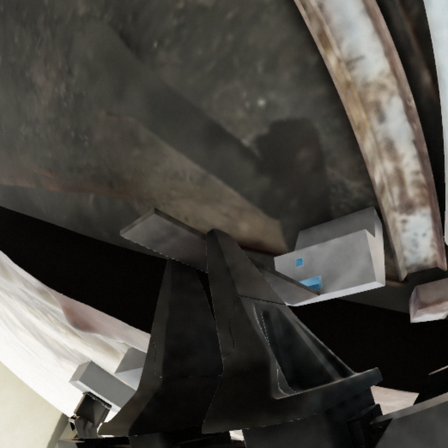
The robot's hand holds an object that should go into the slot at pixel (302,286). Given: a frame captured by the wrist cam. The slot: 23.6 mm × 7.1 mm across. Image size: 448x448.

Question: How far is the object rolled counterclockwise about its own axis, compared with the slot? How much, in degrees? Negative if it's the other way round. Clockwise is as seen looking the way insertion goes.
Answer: +8
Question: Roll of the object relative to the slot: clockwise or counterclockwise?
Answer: Counterclockwise
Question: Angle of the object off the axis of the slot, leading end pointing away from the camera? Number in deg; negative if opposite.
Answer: -4
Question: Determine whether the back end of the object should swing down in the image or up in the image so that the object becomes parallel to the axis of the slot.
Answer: Down
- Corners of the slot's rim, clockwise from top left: (285, 284), (318, 276), (320, 287), (287, 295)
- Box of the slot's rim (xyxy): [285, 276, 320, 295]
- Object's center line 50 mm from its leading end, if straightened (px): (257, 291)
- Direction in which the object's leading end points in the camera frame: [0.60, 0.40, 0.69]
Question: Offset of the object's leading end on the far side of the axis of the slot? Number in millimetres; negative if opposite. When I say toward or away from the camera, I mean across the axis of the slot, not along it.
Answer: -6
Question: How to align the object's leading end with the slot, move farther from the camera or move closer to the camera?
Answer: Farther
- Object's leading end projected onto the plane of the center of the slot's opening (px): (308, 299)
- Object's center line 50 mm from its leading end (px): (256, 277)
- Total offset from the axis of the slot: 9 mm
